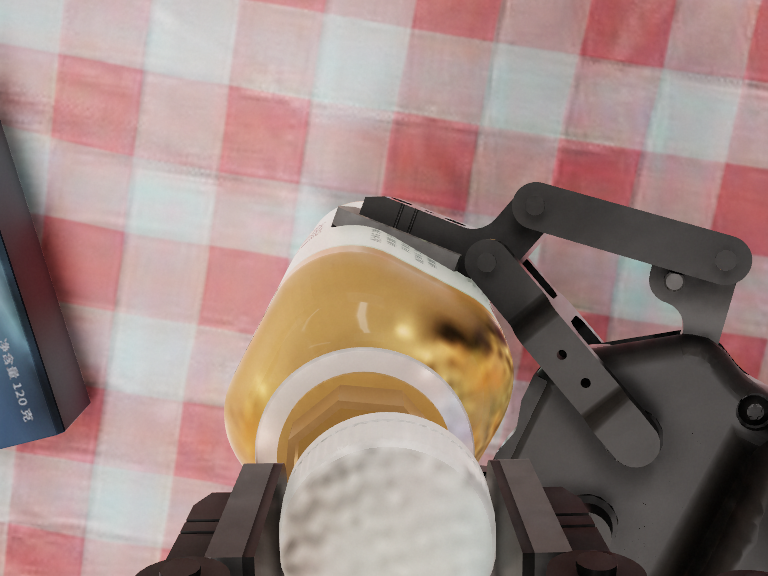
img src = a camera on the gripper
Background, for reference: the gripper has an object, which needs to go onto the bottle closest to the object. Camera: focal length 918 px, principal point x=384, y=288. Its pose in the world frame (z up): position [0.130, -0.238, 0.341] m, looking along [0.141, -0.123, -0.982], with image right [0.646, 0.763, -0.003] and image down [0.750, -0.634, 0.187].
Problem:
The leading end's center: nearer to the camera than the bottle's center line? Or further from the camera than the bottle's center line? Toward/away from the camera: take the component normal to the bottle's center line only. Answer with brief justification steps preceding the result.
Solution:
Leading end at x=387, y=509, bottle at x=363, y=477
Gap along the axis ≈ 7.2 mm
Pushed straight on, it lands at x=387, y=493
Its miss has a component of 14.4 px further from the camera
Scale that way ≈ 5.23 px/mm
Offset = 14.4 / 5.23 = 2.8 mm
Answer: further
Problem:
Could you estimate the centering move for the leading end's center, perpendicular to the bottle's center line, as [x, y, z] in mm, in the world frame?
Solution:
[-5.0, -1.4, 0.0]
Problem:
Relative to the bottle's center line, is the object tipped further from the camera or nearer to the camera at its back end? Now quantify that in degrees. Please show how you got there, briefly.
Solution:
If it were straight, the object would be seen about 24° from end-on
It's seen about 25° from end-on
Its back end leans 25 - 24 = 1° further from the camera, so its leading end points nearer to the camera
Answer: further, 1°
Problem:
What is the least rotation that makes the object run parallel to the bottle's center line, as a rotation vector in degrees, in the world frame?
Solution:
[0, 0, 0]
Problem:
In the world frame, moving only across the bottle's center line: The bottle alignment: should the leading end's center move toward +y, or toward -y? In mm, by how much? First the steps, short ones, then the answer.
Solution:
Move to the right ≈ -4.4 mm, along [0.67, 0.74, 0.00]
Move further from the camera ≈ -2.8 mm, along [0.74, -0.67, 0.00]
y: -4.4 × 0.74 + -2.8 × -0.67 = -1.4 mm
Answer: -y, 1.4 mm
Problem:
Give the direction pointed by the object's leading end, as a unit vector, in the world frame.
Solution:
[-0.01, 0.00, -1.00]
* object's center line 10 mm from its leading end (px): x=387, y=536
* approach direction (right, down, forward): [0.00, -0.19, 0.98]
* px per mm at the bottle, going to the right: 5.6
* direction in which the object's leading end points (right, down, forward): [0.00, -0.19, 0.98]
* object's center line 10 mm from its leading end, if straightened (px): x=387, y=536
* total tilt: 0°
